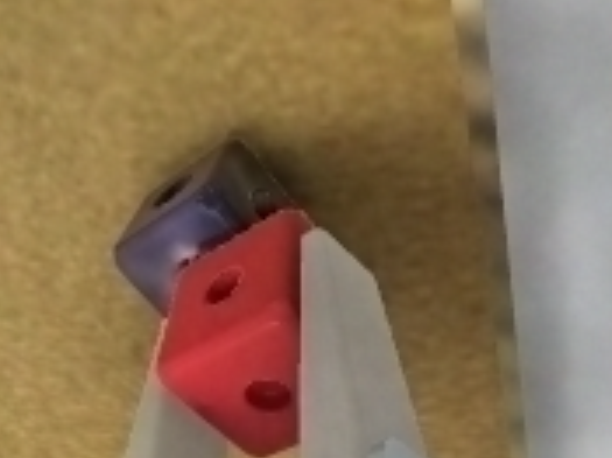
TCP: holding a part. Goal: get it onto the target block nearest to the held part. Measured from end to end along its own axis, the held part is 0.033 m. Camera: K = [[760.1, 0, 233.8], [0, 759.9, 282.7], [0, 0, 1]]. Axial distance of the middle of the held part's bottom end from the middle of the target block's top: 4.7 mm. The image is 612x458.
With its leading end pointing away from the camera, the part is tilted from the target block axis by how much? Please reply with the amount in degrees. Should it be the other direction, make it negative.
-5
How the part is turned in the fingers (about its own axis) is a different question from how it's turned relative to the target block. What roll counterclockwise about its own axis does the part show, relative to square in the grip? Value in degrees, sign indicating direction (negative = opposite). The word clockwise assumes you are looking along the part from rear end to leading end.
-2
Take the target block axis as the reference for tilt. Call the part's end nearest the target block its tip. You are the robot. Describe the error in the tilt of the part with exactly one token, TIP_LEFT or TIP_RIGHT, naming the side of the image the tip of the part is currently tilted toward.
TIP_LEFT
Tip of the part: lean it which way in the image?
Right
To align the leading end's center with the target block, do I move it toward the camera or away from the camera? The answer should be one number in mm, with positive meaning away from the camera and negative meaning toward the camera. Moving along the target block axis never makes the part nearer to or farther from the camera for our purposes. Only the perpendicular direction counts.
10
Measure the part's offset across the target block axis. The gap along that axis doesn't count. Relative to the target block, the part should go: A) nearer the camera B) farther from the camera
B
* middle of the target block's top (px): (199, 279)
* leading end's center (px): (279, 282)
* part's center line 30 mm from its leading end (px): (269, 384)
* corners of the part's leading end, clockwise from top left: (177, 267), (294, 198), (382, 297), (267, 352)
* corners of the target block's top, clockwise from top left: (104, 260), (206, 193), (296, 299), (192, 353)
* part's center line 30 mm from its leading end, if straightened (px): (255, 369)
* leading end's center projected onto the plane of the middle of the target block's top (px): (283, 271)
